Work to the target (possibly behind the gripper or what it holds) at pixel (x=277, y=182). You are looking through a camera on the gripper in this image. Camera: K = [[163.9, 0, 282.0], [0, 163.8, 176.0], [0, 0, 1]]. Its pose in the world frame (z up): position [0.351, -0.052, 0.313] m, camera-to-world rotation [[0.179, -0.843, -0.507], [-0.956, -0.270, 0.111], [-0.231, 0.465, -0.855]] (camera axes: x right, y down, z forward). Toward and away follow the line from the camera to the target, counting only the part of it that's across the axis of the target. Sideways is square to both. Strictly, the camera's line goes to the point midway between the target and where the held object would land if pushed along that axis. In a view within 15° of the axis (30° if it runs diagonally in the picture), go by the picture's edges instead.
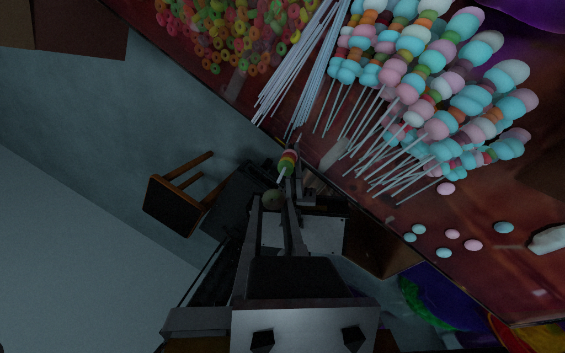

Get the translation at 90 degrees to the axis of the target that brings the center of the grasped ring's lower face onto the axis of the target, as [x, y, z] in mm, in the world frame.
[-0.4, 2.2, 0.0]
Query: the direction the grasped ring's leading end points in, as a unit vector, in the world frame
[0.01, 0.30, -0.95]
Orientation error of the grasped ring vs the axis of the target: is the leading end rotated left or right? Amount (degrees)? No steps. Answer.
17° left
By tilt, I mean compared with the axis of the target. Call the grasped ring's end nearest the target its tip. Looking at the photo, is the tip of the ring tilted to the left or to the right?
To the left.
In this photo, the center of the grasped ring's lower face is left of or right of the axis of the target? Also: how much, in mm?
2.0 mm right
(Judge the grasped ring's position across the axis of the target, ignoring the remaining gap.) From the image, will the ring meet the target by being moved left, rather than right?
Yes
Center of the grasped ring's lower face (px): (273, 196)
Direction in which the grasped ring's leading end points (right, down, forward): [-0.06, -0.53, 0.85]
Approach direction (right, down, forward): [0.23, -0.47, 0.85]
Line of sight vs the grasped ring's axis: 39°
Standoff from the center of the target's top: 22.3 mm
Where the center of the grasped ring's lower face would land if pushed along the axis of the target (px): (280, 182)
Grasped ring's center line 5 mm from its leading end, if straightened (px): (271, 200)
